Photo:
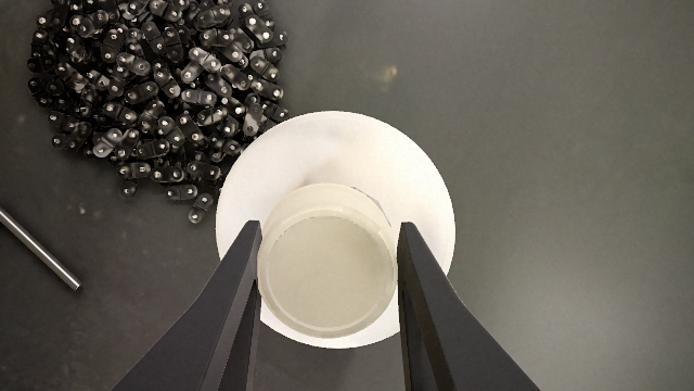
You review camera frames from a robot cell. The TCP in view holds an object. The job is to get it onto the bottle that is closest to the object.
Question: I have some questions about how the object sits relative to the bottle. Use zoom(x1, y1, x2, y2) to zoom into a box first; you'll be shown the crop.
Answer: zoom(200, 150, 400, 350)
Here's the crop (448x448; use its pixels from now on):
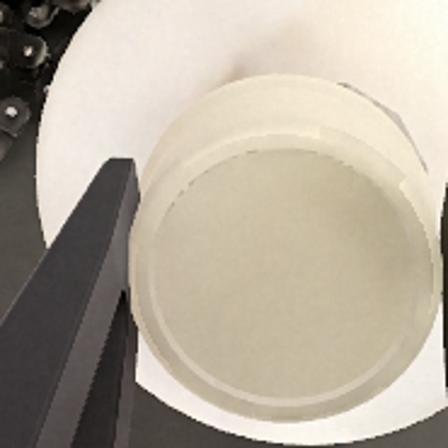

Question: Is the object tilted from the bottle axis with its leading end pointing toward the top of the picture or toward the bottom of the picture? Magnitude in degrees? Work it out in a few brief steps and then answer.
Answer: Leading end at (286, 216)
20 mm back along its center line: (284, 265)
If it were straight, that would be at (285, 233)
The difference has a component of 31.9 px toward the bottom of the picture
At about 8.47 px/mm, that's 31.9 / 8.47 = 3.8 mm
Its tail end leans asin(3.8 / 20) = 11° that way, so its leading end points toward the top of the picture
Answer: 11° up

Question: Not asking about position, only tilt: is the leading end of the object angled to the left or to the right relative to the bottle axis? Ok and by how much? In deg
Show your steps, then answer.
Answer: Leading end at (286, 216)
20 mm back along its center line: (284, 265)
If it were straight, that would be at (285, 233)
The difference has a component of 1.1 px to the left
At about 8.43 px/mm, that's 1.1 / 8.43 = 0.1 mm
Its tail end leans asin(0.1 / 20) = 0° that way
Answer: 0°

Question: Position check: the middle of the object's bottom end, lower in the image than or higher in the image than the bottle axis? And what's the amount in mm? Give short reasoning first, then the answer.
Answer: Leading end at (286, 216), bottle at (316, 193)
Gap along the axis ≈ 5.4 mm
Pushed straight on, it lands at (286, 212)
Its miss has a component of 18.9 px toward the bottom of the picture
Scale that way ≈ 7.11 px/mm
Offset = 18.9 / 7.11 = 2.7 mm
Answer: 2.7 mm lower
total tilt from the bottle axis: 11°
